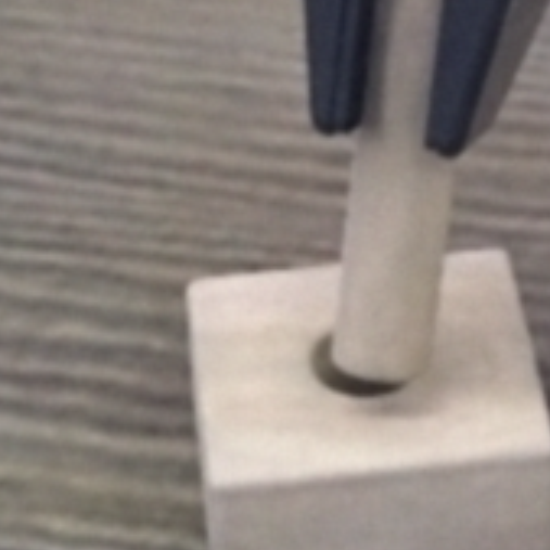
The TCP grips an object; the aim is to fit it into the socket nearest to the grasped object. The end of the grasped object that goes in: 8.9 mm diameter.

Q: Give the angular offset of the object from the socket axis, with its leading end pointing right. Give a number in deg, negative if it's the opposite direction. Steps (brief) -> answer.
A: Leading end at (380, 365)
30 mm back along its center line: (417, 39)
If it were straight, that would be at (375, 90)
The difference has a component of 44.6 px right
At about 12.02 px/mm, that's 44.6 / 12.02 = 3.7 mm
Its tail end leans asin(3.7 / 30) = 7° that way, so its leading end points left
Answer: -7
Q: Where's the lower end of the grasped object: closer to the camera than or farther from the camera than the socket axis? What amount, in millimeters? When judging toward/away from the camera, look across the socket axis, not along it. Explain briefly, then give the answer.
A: Leading end at (380, 365), socket at (367, 356)
Gap along the axis ≈ 2.4 mm
Pushed straight in, it lands at (381, 386)
Its miss has a component of 30.4 px closer to the camera
Scale that way ≈ 7.47 px/mm
Offset = 30.4 / 7.47 = 4.1 mm
Answer: Closer, 4.1 mm
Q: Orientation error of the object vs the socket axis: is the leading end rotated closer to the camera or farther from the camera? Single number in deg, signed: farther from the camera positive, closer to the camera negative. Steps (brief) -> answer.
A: If it were straight, the object would be seen about 48° from end-on
It's seen about 68° from end-on
Its tail end leans 68 - 48 = 20° farther from the camera, so its leading end points closer to the camera
Answer: -20
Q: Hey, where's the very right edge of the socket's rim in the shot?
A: (422, 354)
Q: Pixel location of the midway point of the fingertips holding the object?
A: (398, 128)
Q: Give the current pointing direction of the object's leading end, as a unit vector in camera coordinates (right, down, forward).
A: [-0.13, 0.96, 0.25]
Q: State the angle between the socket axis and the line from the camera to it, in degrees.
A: 49 deg
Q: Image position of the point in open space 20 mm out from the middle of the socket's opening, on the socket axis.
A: (362, 180)
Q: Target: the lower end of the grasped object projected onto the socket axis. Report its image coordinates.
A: (366, 335)
